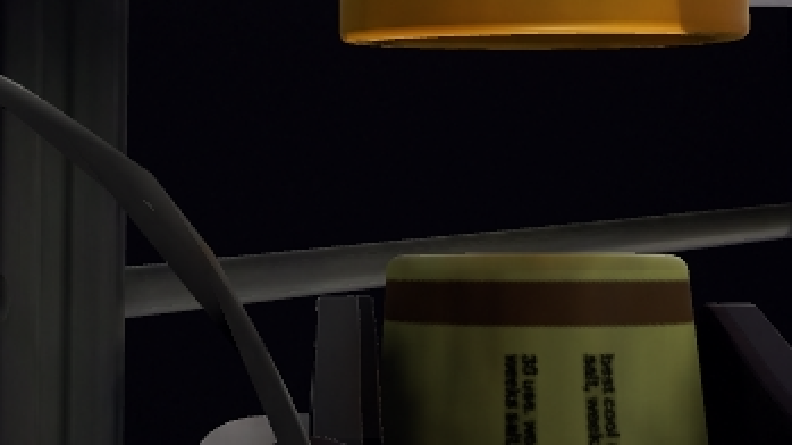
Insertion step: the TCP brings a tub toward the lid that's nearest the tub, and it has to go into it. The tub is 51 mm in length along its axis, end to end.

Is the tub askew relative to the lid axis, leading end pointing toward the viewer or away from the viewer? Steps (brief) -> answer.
Leading end at (533, 254)
20 mm back along its center line: (539, 417)
If it were straight, that would be at (534, 413)
The difference has a component of 4.9 px toward the viewer
At about 1.93 px/mm, that's 4.9 / 1.93 = 2.5 mm
Its back end leans asin(2.5 / 20) = 7° that way, so its leading end points away from the viewer
Answer: Away
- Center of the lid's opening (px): (538, 40)
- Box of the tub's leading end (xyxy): [387, 252, 685, 256]
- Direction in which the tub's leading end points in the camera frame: [0.00, -0.98, 0.18]
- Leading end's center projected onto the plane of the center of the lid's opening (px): (532, 41)
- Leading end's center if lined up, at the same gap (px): (539, 256)
